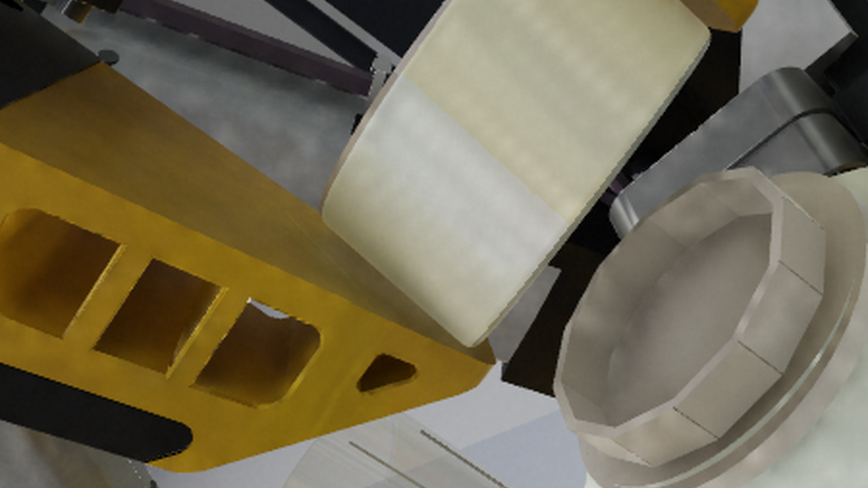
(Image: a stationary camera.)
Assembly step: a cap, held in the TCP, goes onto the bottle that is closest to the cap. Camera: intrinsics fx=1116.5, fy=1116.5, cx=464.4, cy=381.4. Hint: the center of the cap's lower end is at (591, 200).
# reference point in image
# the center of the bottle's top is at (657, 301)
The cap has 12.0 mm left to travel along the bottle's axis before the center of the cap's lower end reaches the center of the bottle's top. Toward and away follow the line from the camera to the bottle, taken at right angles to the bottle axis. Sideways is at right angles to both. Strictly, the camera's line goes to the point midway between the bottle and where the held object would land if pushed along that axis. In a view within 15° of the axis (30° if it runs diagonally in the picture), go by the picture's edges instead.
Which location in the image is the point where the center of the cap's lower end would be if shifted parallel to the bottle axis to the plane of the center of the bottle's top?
(665, 256)
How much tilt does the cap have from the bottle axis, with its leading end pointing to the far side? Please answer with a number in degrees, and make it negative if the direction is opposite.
-21
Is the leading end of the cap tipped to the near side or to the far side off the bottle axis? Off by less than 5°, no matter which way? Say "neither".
Near side
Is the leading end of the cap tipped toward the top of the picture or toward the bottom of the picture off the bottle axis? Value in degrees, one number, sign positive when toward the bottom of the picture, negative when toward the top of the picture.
2
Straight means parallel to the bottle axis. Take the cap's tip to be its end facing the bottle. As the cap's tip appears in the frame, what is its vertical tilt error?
Tip tilted down
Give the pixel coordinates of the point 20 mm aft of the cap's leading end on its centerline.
(452, 89)
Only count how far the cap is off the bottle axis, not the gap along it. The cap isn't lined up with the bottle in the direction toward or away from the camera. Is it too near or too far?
Too far
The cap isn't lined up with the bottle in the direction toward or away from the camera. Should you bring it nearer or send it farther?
Nearer
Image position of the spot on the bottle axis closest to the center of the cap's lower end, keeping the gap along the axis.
(580, 245)
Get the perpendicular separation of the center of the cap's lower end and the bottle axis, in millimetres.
6.9 mm
